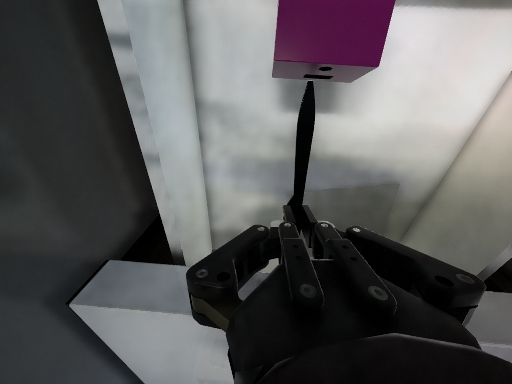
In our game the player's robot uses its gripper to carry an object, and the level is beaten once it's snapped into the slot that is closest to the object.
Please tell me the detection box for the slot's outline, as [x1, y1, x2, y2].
[303, 74, 332, 79]
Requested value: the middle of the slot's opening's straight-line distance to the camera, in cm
15.5 cm
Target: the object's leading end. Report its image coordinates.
[310, 81]
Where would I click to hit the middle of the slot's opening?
[317, 76]
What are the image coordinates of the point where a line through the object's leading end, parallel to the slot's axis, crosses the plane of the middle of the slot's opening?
[310, 77]
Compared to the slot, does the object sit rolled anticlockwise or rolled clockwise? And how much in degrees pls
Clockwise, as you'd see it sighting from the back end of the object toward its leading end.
Clockwise, 2°
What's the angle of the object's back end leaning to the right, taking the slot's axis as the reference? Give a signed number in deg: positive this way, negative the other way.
3
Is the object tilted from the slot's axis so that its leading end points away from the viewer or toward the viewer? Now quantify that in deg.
Toward, 2°
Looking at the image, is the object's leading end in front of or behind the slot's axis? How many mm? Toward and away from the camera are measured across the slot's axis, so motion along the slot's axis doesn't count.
Can't tell exactly from this view: probably between 7.0 mm in front and 3.0 mm behind. A closer look or another angle would help.
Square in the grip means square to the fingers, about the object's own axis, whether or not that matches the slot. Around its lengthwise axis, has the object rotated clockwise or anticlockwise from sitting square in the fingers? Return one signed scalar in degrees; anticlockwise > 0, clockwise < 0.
-1
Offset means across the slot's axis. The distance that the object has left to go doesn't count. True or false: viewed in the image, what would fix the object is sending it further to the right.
True
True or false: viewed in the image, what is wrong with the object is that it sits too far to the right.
False
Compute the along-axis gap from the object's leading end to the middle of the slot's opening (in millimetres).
2.2 mm
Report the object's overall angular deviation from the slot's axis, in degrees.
4°
